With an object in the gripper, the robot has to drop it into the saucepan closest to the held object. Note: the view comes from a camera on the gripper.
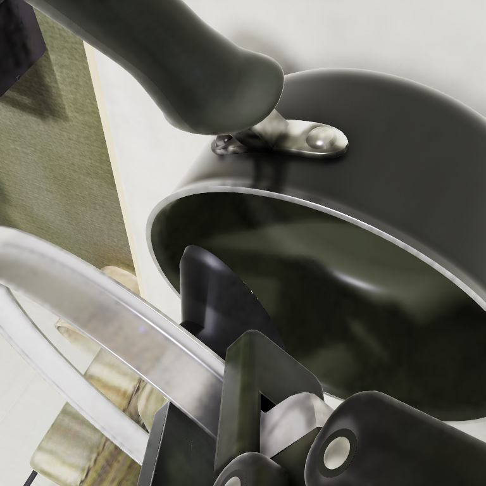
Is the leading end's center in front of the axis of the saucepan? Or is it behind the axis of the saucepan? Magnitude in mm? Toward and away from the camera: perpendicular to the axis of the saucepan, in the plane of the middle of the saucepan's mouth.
13.3 mm in front
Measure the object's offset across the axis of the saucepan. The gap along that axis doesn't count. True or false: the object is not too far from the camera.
True
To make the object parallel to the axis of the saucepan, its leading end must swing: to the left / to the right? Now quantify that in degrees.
9° left
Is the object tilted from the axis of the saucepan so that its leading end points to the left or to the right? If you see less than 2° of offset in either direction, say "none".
right
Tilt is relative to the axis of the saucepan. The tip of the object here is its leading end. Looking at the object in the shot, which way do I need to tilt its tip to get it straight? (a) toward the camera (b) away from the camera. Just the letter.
a
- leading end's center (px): (240, 307)
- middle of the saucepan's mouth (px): (314, 324)
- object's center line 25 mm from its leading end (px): (197, 362)
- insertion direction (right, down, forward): [0.45, -0.77, 0.46]
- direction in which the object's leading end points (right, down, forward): [0.57, -0.67, 0.47]
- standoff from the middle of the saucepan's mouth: 13.2 mm
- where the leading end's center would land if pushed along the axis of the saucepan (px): (256, 277)
